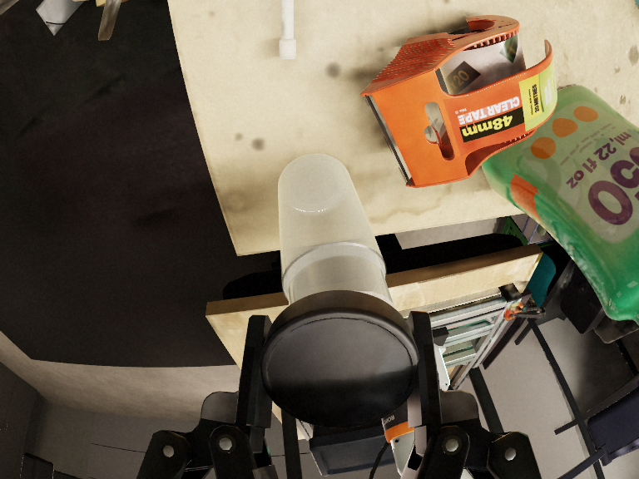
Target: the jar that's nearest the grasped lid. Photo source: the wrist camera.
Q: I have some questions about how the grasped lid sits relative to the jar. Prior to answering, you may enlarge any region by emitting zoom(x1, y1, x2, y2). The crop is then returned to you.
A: zoom(250, 190, 490, 430)
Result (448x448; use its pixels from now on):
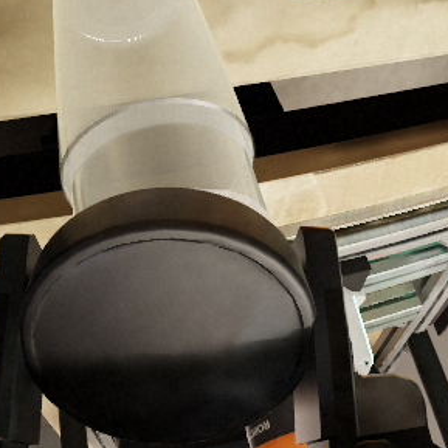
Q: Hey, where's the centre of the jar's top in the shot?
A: [175, 250]
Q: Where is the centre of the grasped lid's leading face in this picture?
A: [167, 310]
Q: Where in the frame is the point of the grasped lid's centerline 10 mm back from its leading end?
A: [167, 345]
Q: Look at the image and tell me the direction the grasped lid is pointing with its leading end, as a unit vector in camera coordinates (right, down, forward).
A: [0.06, -0.27, 0.96]
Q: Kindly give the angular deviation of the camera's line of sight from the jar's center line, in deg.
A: 59
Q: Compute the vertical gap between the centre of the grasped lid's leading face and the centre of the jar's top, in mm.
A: 16.1
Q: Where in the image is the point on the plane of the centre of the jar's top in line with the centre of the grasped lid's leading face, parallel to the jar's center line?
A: [154, 239]
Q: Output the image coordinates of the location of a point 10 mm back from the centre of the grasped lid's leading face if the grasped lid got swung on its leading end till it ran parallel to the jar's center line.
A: [176, 359]
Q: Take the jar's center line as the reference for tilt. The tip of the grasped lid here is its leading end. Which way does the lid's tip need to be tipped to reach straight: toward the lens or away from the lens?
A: Toward the lens, by 27°.
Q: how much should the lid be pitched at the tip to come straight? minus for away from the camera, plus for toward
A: +27°
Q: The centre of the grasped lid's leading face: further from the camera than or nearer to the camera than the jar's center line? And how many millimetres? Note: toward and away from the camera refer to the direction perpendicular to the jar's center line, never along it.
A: 5.8 mm nearer
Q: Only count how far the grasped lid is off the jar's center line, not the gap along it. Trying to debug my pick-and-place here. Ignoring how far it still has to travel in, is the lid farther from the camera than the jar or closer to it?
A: Closer
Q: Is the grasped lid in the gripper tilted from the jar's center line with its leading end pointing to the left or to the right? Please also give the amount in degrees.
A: 6 degrees right
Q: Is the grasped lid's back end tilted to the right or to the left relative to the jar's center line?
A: Left
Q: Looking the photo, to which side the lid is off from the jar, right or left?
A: Left
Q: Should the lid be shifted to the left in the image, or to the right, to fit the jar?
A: It should be shifted to the right.
